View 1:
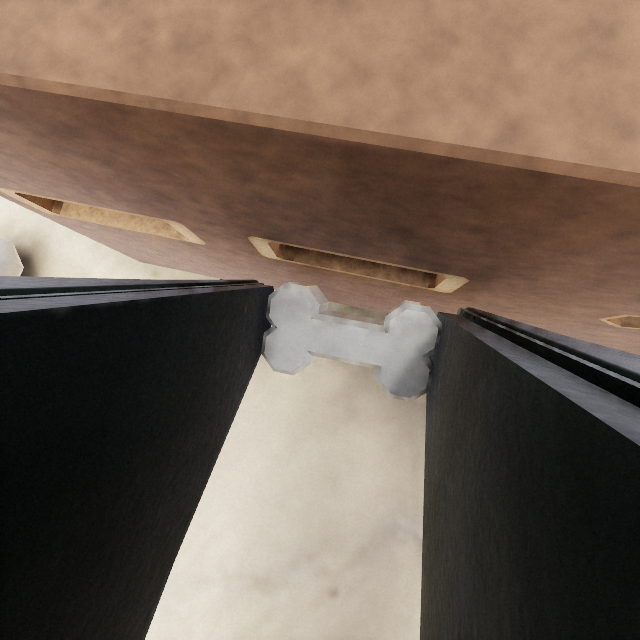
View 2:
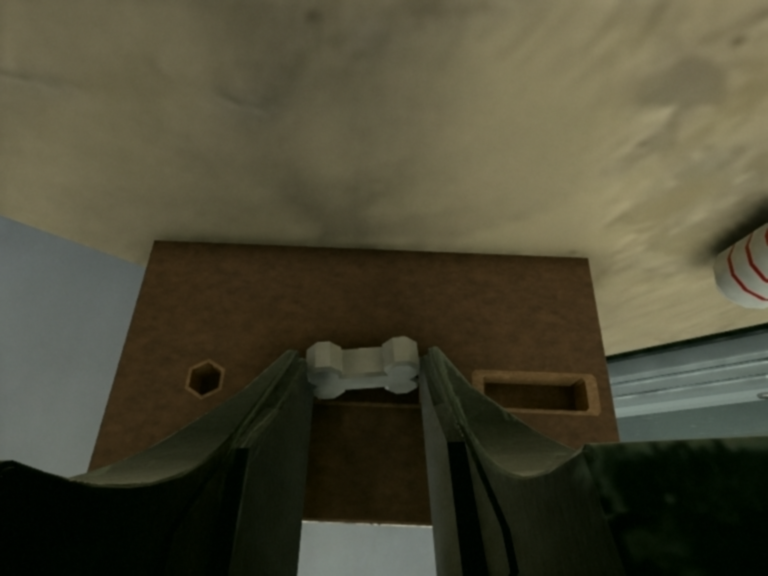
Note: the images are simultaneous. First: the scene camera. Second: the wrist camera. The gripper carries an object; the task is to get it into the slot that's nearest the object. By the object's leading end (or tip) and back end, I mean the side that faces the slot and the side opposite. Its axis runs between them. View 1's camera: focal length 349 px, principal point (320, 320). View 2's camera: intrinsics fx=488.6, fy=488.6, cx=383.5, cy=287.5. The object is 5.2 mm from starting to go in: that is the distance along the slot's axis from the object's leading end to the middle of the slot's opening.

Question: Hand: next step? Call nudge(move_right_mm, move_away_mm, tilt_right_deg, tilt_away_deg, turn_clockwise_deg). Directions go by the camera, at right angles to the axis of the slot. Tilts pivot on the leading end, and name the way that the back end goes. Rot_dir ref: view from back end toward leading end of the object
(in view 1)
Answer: nudge(-1.7, 0.8, -3, -14, 6)

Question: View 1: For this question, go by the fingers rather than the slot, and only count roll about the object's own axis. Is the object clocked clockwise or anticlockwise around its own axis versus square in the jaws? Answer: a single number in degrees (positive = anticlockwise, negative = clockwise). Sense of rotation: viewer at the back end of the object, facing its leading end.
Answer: 2
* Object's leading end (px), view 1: (357, 293)
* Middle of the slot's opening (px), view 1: (354, 266)
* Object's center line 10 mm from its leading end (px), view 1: (348, 344)
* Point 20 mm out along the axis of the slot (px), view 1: (332, 368)
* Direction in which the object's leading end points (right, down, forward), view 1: [0.15, -0.98, -0.15]
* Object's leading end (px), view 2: (364, 382)
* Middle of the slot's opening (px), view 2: (370, 385)
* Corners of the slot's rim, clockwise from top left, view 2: (320, 366), (421, 370), (421, 404), (317, 400)
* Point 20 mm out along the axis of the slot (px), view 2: (369, 366)
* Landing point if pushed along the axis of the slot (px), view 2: (364, 387)
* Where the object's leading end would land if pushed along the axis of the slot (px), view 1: (363, 267)

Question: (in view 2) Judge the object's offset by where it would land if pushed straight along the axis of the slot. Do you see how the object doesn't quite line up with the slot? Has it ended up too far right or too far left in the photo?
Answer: It's ended up too far left.

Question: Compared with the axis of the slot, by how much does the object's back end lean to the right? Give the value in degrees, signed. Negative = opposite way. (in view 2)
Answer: -1
